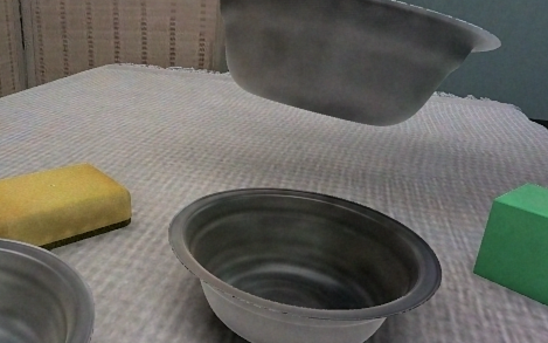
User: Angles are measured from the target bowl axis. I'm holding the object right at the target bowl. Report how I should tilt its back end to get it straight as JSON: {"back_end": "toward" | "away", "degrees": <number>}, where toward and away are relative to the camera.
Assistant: {"back_end": "toward", "degrees": 10.5}
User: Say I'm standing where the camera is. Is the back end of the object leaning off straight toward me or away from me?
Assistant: Away
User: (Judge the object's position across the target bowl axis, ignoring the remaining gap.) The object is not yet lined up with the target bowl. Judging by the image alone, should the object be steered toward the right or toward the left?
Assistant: Toward the right
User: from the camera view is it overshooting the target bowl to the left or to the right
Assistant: to the left
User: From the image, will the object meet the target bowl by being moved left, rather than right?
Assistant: No
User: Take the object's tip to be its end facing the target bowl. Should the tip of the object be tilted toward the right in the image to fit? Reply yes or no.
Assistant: yes
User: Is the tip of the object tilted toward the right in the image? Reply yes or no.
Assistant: no
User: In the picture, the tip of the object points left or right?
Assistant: left
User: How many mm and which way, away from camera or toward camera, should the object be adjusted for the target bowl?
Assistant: 11.7 mm toward the camera.
